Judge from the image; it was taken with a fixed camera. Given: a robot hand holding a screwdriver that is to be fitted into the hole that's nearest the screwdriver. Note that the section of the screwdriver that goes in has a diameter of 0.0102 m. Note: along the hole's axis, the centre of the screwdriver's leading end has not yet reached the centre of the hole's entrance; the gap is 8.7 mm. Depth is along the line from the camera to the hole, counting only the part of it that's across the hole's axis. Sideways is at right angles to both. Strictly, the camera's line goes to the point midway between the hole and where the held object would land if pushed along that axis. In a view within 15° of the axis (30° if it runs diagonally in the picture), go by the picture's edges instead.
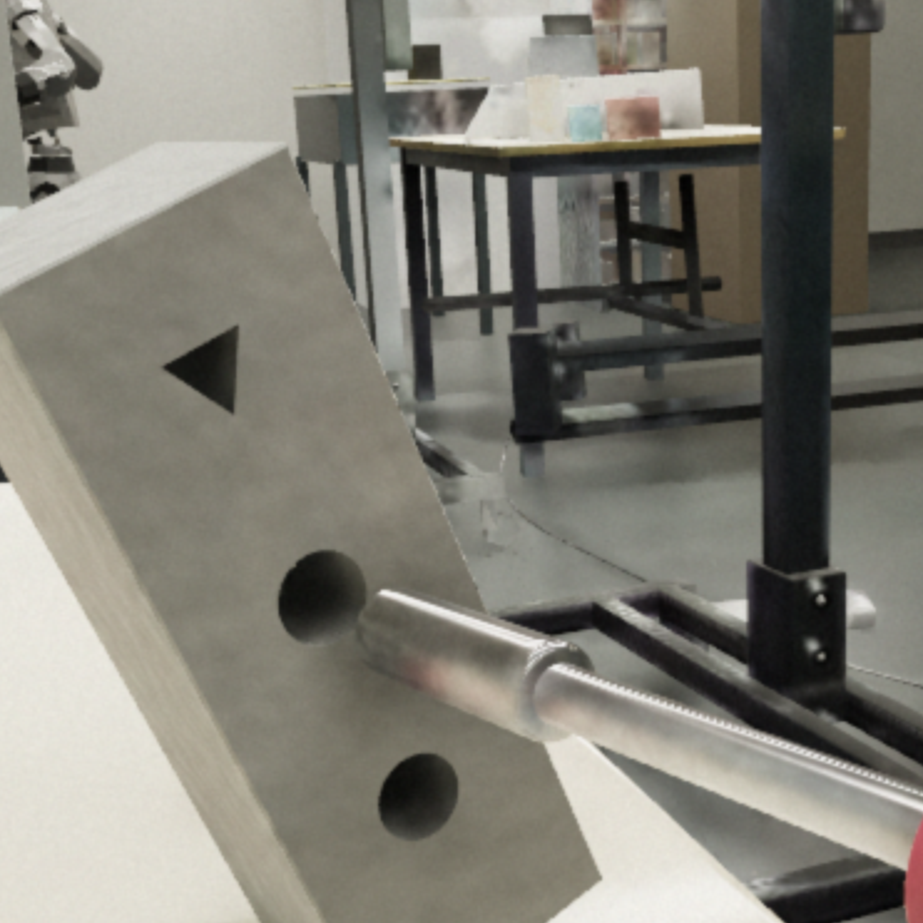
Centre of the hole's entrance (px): [322, 598]
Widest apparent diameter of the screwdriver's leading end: 90 px
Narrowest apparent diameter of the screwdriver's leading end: 78 px
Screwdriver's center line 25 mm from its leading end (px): [512, 676]
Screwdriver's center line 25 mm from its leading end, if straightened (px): [513, 689]
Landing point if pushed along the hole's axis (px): [356, 613]
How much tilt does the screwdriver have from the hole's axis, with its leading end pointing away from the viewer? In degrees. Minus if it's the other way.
2
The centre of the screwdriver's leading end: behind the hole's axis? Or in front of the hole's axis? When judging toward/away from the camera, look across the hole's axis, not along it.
Behind
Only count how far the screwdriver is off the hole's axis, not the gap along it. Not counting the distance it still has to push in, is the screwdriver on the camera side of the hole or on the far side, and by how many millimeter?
On the far side, 5 mm.
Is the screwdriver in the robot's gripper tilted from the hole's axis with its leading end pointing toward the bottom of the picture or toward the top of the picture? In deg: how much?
2° down
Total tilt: 3°
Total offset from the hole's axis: 5 mm
